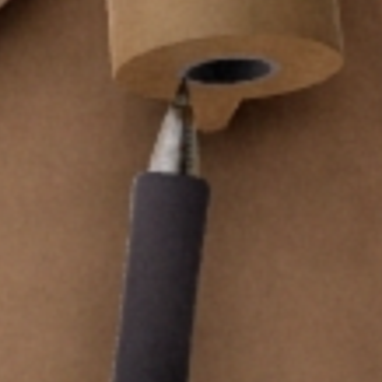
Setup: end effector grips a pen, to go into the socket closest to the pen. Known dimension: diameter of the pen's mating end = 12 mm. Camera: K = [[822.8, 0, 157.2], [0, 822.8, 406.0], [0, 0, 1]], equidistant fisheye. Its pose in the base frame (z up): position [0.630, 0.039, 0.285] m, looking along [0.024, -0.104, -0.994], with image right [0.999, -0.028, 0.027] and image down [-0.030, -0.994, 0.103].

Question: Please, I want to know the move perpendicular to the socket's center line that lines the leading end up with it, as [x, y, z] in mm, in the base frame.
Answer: [6.9, 0.3, -0.8]

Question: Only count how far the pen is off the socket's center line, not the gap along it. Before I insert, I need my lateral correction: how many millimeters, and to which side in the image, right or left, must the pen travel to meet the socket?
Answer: 7 mm, right

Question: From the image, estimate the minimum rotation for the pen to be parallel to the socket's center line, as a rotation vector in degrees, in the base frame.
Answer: [-5, 0, 10]

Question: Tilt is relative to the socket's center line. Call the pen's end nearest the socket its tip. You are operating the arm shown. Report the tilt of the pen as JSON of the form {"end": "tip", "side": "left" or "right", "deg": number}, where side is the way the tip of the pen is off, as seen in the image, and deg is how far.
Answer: {"end": "tip", "side": "right", "deg": 11}

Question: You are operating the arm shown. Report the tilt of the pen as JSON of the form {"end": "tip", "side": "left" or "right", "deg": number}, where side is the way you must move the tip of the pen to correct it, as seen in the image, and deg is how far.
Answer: {"end": "tip", "side": "left", "deg": 11}

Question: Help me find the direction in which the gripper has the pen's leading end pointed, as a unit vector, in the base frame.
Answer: [0.14, 0.99, 0.08]

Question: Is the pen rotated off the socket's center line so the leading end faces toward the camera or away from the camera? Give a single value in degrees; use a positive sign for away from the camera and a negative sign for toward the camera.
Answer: -3
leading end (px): (184, 75)
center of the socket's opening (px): (228, 71)
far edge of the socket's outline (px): (228, 83)
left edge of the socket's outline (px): (186, 74)
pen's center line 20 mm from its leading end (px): (170, 202)
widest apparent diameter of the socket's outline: 85 px
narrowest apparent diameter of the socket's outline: 24 px
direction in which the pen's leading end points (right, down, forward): [0.11, -0.98, -0.18]
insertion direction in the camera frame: [-0.07, -0.99, -0.11]

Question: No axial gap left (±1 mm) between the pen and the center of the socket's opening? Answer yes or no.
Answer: yes
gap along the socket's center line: 1 mm
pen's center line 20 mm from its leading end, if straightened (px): (194, 201)
